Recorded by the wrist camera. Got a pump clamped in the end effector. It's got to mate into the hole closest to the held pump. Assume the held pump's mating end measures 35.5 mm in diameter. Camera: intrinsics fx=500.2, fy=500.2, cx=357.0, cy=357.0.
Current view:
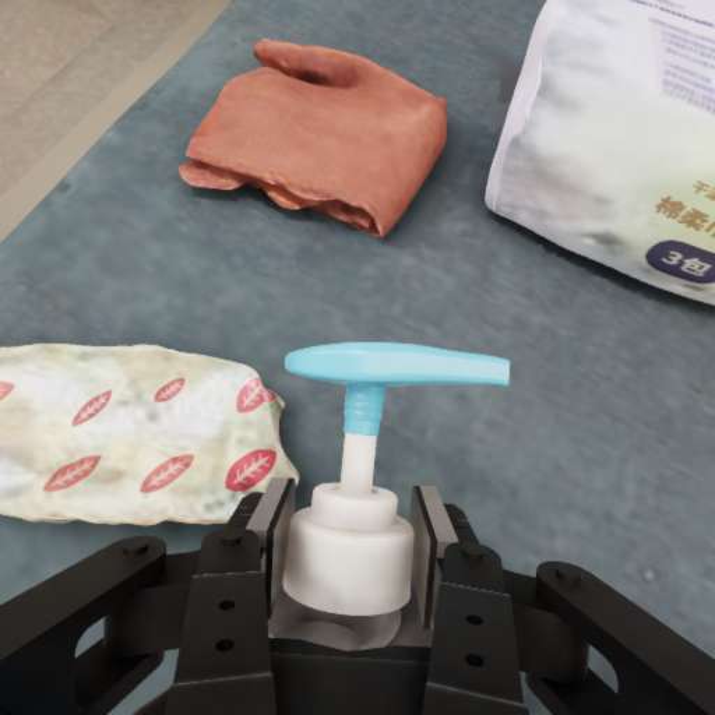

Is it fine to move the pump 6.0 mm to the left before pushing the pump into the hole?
Not yet. Tilt the pump's tail end 15° nearer to the camera, pivoting on its leading end. Then make that move, and push it straight in.

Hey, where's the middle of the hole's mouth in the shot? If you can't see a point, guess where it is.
[323, 604]

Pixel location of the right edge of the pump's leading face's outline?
[409, 593]

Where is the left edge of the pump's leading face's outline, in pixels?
[283, 581]

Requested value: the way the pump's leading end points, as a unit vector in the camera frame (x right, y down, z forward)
[-0.10, 0.99, -0.08]

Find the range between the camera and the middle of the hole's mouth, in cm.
15.7 cm

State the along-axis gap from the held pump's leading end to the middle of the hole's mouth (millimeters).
5.5

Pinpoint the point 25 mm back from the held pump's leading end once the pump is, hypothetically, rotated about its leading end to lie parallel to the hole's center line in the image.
[354, 504]

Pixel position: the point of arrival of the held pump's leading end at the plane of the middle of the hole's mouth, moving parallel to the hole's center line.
[344, 604]
